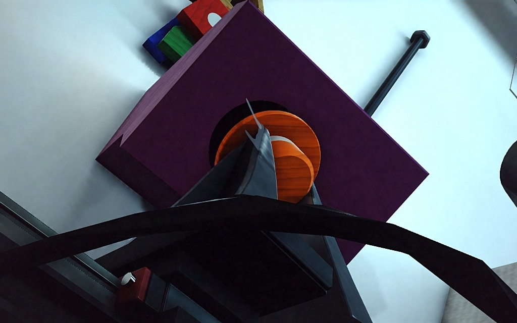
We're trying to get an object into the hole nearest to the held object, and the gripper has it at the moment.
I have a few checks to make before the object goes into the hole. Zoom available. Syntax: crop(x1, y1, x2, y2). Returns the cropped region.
crop(170, 60, 390, 280)
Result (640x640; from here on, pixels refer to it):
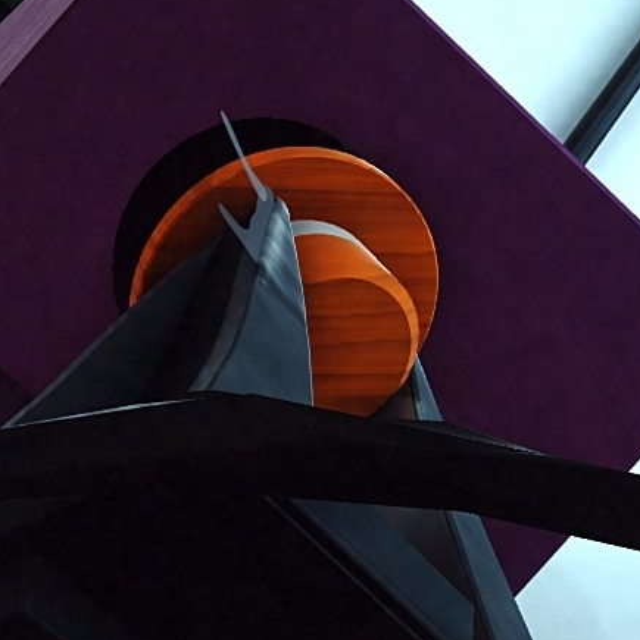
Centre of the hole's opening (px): [260, 265]
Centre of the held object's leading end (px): [282, 296]
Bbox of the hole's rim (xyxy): [113, 118, 403, 406]
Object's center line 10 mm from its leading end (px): [312, 332]
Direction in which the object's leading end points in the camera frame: [-0.31, -0.40, 0.86]
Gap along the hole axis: 19.1 mm
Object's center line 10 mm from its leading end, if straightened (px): [300, 315]
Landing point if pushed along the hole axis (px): [253, 263]

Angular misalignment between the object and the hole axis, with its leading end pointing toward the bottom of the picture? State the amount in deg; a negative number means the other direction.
-12

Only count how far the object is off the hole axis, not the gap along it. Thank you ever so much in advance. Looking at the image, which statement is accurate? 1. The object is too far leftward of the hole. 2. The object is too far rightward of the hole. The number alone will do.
1

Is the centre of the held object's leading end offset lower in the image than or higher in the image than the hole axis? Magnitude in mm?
0.2 mm higher

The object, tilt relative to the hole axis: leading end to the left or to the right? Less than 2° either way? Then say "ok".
Left

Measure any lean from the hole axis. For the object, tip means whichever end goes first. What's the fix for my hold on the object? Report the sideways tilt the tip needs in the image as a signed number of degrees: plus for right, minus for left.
8°
